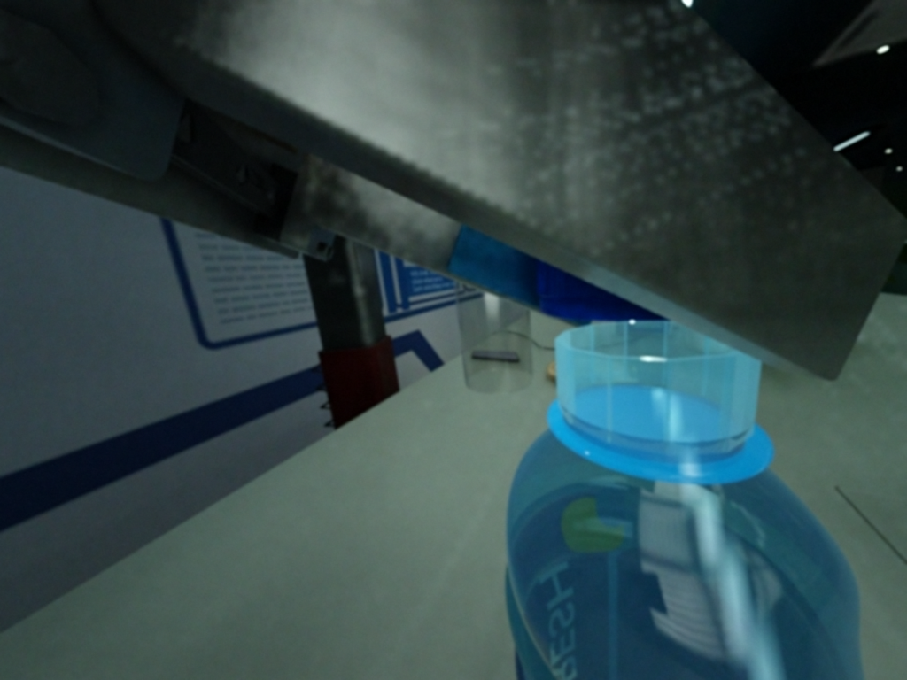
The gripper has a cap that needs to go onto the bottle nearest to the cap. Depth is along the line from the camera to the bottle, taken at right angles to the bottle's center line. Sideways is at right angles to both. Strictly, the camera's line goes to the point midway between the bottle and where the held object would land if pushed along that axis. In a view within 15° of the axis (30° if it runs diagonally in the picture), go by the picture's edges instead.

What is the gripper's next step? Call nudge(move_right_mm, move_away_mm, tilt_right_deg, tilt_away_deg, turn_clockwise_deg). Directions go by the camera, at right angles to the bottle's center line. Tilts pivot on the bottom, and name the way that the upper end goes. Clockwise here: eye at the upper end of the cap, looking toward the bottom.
nudge(1.6, -2.8, -1, -1, 0)
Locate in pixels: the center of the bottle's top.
(642, 336)
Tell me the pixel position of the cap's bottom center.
(634, 307)
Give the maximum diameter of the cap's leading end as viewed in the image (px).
225
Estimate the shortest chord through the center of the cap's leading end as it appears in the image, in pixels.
25
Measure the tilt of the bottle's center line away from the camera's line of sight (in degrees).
77
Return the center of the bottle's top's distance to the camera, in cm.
7.5 cm
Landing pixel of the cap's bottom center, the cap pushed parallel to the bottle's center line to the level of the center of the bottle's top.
(634, 333)
